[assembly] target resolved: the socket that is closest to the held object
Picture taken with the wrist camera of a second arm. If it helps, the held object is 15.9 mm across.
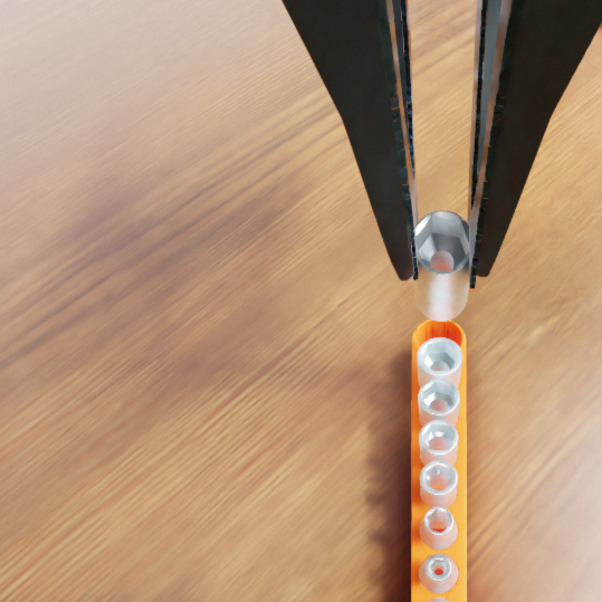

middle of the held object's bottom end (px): (440, 295)
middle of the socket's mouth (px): (438, 338)
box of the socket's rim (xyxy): [415, 319, 461, 357]
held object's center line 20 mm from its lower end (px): (443, 243)
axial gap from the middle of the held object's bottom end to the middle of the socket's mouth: 16.7 mm
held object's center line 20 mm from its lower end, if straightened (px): (441, 221)
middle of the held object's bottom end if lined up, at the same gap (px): (439, 294)
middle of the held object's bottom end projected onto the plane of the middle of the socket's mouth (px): (440, 338)
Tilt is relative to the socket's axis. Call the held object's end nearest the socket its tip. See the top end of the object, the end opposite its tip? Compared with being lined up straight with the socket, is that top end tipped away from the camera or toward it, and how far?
Toward the camera, 17 degrees.
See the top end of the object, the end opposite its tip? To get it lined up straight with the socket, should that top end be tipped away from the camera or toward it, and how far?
Away from the camera, 17 degrees.
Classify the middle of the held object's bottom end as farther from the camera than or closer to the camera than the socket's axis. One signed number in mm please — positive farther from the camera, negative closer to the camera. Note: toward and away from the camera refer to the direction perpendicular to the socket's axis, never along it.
-0.3
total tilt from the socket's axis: 17°
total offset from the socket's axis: 0.6 mm
